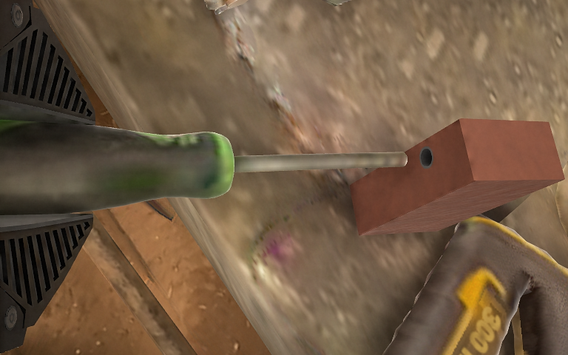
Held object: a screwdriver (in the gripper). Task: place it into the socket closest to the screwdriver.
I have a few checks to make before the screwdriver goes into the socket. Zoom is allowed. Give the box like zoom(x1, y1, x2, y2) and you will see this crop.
zoom(360, 120, 470, 230)
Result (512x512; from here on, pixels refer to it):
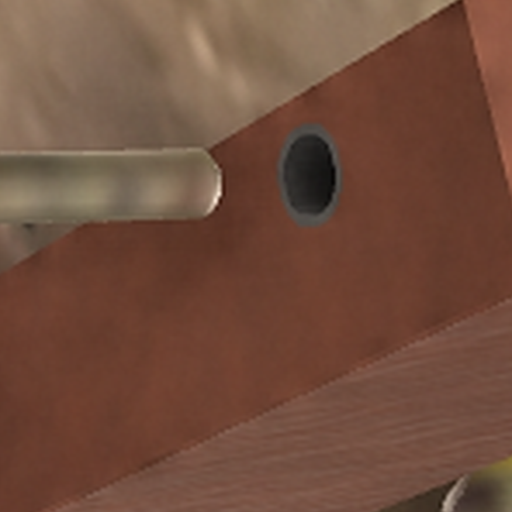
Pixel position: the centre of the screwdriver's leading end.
(207, 183)
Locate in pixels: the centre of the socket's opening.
(309, 175)
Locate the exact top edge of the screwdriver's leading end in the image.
(207, 148)
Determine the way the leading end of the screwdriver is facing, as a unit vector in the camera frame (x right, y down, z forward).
[0.92, -0.01, 0.39]
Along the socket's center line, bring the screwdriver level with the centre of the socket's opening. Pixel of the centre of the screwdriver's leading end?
(260, 184)
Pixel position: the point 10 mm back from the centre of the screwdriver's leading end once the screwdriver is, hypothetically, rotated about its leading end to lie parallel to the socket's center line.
(104, 183)
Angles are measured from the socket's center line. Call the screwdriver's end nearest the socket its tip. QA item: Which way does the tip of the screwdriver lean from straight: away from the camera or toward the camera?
The tip leans 4° toward the camera.
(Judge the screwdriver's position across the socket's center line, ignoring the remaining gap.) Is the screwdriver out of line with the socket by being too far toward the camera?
No
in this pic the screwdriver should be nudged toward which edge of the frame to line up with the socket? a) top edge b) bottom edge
a
